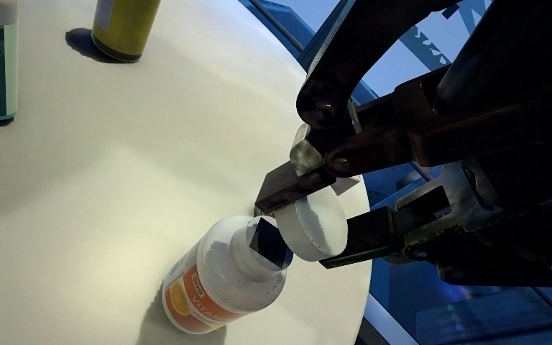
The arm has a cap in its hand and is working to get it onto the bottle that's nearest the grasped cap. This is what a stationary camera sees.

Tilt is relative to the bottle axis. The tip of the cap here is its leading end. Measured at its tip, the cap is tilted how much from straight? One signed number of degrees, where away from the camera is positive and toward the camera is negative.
-2°
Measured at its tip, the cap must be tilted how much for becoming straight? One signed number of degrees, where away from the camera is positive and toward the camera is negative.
+2°
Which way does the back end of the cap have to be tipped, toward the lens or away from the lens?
Toward the lens
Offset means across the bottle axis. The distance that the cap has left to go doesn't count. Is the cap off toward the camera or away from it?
away
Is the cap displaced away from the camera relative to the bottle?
Yes
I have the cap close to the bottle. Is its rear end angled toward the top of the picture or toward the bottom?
Bottom
